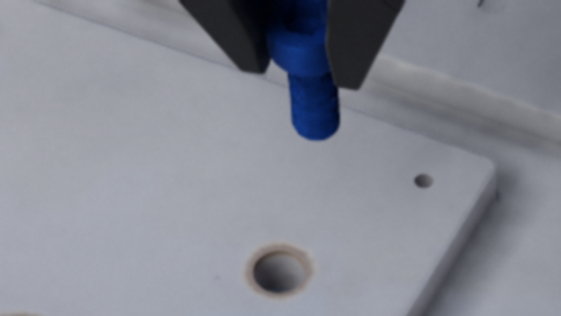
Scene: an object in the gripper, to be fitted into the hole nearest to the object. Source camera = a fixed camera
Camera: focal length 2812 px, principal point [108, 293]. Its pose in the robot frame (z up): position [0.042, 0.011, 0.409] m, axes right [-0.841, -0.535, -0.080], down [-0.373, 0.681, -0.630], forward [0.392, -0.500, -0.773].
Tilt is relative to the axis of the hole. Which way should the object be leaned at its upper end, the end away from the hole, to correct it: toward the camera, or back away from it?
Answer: Back away from it
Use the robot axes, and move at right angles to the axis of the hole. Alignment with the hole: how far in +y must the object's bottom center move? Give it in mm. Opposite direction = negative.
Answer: 4.6
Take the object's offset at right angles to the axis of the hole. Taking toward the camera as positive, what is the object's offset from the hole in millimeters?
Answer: -0.9 mm
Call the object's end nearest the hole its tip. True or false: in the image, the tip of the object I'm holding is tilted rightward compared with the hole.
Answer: True
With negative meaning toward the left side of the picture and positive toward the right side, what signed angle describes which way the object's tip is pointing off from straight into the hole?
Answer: +3°
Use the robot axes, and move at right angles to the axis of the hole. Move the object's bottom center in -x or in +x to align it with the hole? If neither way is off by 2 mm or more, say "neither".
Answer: +x
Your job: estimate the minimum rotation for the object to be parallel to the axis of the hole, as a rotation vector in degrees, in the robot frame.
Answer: [7, 1, 0]
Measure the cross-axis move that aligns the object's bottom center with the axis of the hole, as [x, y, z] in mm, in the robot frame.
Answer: [5.8, 4.6, 0.0]
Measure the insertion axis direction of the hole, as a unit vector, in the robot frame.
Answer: [0.00, 0.00, -1.00]
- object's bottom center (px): [316, 121]
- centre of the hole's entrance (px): [279, 270]
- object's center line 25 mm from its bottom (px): [305, 27]
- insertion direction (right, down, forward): [0.08, 0.63, 0.77]
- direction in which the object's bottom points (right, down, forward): [0.13, 0.54, 0.83]
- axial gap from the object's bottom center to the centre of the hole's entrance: 36.8 mm
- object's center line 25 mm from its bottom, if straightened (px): [312, 13]
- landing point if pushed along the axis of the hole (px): [321, 265]
